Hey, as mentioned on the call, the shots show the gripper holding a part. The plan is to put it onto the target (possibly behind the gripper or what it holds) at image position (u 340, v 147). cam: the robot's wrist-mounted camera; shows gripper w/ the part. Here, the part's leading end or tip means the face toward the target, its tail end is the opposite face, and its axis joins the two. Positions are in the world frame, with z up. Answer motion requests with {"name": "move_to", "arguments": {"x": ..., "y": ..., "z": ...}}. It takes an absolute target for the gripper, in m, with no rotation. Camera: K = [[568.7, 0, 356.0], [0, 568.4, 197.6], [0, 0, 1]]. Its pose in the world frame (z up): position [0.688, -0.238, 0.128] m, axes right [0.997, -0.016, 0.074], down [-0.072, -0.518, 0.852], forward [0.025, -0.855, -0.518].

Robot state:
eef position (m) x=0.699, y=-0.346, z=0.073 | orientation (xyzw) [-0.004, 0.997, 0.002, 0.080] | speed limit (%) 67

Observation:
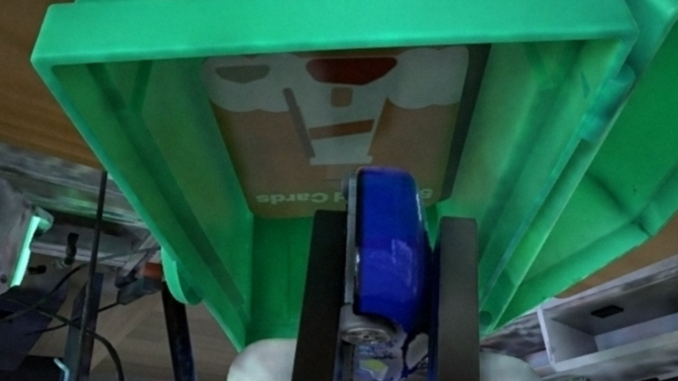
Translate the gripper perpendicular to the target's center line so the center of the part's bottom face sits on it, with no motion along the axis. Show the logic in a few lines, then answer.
Now at x=0.699, y=-0.346, z=0.073
Move by x=-0.006, y=0.003, z=0.000
x: 0.699 - 0.006 = 0.693
y: -0.346 + 0.003 = -0.343
z: 0.073 + 0.000 = 0.073
Final answer: {"name": "move_to", "arguments": {"x": 0.693, "y": -0.343, "z": 0.073}}
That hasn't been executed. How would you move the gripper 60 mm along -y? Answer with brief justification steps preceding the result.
Now at x=0.699, y=-0.346, z=0.073
Move by x=0.000, y=-0.060, z=0.000
x: 0.699 + 0.000 = 0.699
y: -0.346 - 0.060 = -0.406
z: 0.073 + 0.000 = 0.073
Final answer: {"name": "move_to", "arguments": {"x": 0.699, "y": -0.406, "z": 0.073}}
